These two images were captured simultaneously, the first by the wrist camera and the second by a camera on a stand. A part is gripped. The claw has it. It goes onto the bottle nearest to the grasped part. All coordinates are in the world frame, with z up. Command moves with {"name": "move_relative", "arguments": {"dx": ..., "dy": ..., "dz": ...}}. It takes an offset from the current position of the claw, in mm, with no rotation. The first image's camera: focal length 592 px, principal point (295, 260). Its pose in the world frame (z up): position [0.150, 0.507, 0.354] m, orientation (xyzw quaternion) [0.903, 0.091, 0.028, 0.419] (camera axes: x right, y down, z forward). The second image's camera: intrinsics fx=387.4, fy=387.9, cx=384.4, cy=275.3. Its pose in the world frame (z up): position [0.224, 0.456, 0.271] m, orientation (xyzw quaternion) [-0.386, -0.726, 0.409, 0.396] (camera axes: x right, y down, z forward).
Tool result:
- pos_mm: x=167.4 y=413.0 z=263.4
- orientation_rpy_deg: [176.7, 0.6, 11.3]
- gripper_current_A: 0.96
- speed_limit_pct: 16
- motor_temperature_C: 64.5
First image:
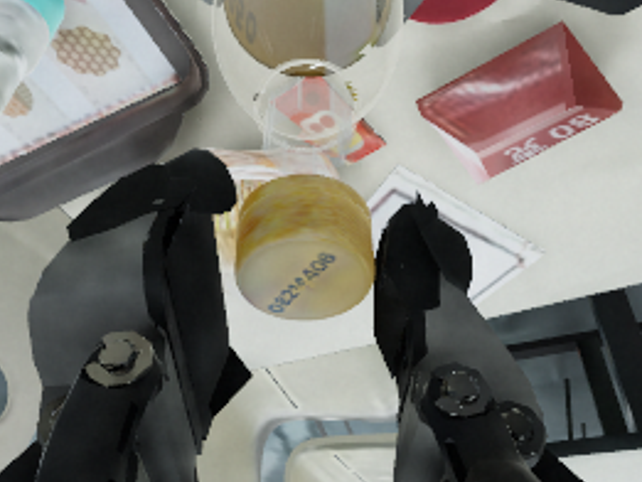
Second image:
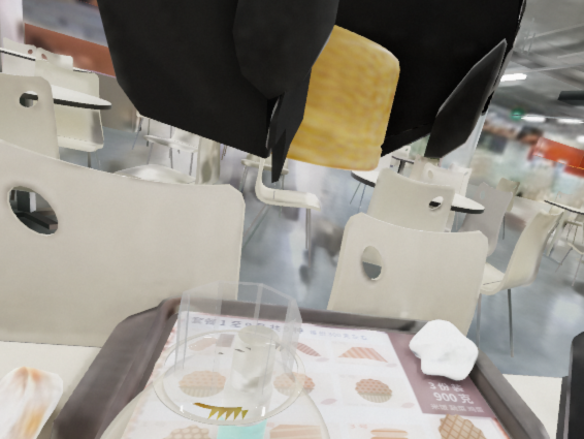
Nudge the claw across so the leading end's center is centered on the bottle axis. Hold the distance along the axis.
{"name": "move_relative", "arguments": {"dx": 1.2, "dy": -4.3, "dz": 0.0}}

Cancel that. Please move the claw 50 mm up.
{"name": "move_relative", "arguments": {"dx": 0.0, "dy": 0.0, "dz": 50.0}}
